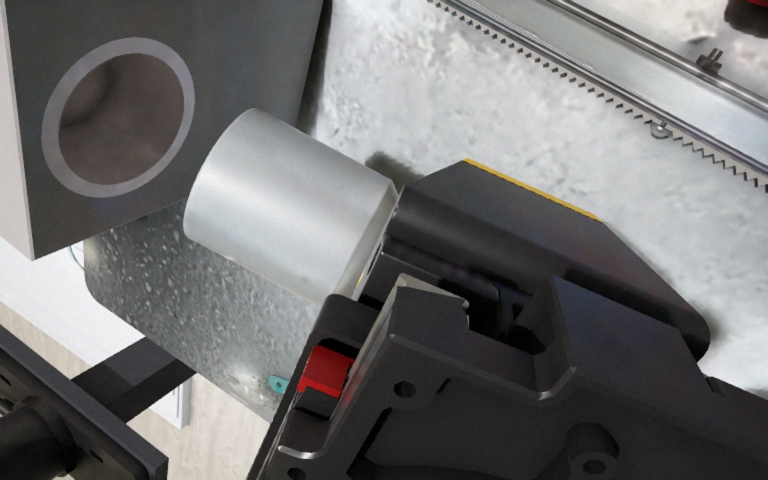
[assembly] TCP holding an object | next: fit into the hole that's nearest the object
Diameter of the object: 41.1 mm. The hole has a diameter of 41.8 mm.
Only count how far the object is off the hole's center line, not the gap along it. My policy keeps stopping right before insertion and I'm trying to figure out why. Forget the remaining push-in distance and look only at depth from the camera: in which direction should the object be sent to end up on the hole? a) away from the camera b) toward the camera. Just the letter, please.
b

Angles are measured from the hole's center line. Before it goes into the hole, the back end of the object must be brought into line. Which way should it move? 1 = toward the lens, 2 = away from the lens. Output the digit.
1
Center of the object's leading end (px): (225, 173)
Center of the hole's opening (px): (127, 122)
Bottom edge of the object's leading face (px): (189, 238)
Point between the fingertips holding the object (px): (454, 267)
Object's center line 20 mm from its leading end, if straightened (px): (279, 208)
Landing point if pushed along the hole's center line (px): (137, 117)
